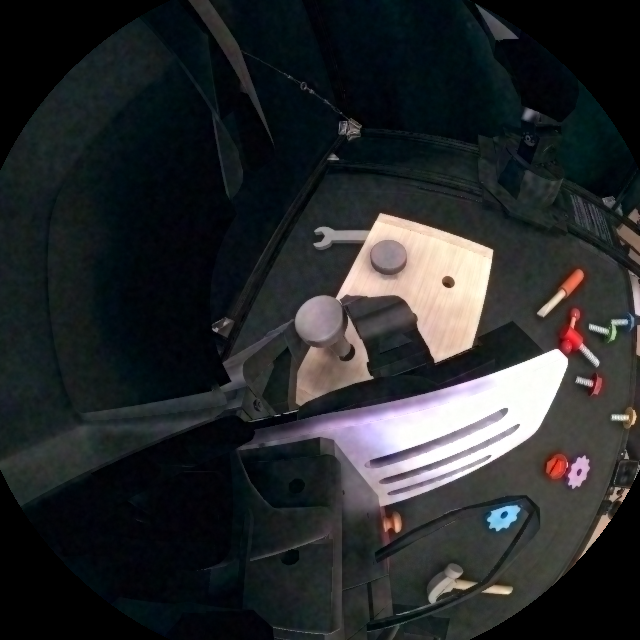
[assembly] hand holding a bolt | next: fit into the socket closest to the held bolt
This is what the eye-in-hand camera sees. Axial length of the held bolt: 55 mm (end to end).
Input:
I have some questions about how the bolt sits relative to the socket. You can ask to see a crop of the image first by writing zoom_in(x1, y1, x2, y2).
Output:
zoom_in(290, 300, 390, 400)
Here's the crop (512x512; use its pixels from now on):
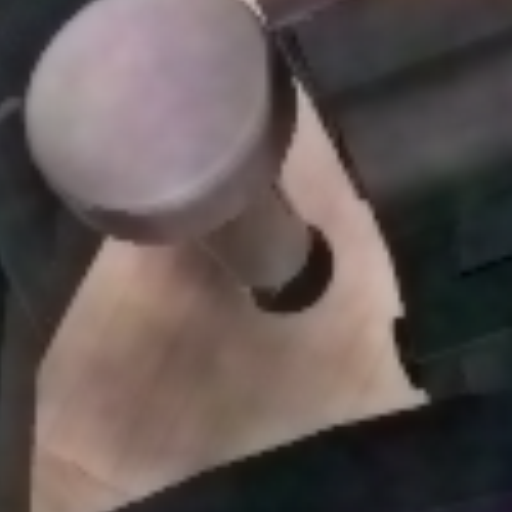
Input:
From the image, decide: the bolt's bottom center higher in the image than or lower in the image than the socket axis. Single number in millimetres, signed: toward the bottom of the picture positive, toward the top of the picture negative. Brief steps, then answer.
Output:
Bottom at (267, 247), socket at (284, 265)
Gap along the axis ≈ 2.7 mm
Pushed straight in, it lands at (270, 251)
Its miss has a component of 15.1 px toward the top of the picture
Scale that way ≈ 6.02 px/mm
Offset = 15.1 / 6.02 = 2.5 mm
So: -2.5
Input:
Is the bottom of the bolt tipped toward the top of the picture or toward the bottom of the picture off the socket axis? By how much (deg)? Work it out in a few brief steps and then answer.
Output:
Bottom at (267, 247)
50 mm back along its center line: (157, 104)
If it were straight, that would be at (196, 154)
The difference has a component of 55.0 px toward the top of the picture
At about 7.62 px/mm, that's 55.0 / 7.62 = 7.2 mm
Its rear end leans asin(7.2 / 50) = 8° that way, so its bottom points toward the bottom of the picture
So: 8° down
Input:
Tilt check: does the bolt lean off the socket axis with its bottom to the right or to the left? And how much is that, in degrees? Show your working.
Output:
Bottom at (267, 247)
50 mm back along its center line: (157, 104)
If it were straight, that would be at (196, 154)
The difference has a component of 40.3 px to the left
At about 7.86 px/mm, that's 40.3 / 7.86 = 5.1 mm
Its rear end leans asin(5.1 / 50) = 6° that way, so its bottom points to the right
So: 6° right
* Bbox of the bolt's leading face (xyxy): [224, 206, 311, 290]
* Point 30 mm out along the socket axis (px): (250, 219)
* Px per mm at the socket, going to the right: 6.1
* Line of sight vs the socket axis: 16°
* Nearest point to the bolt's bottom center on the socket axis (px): (282, 262)
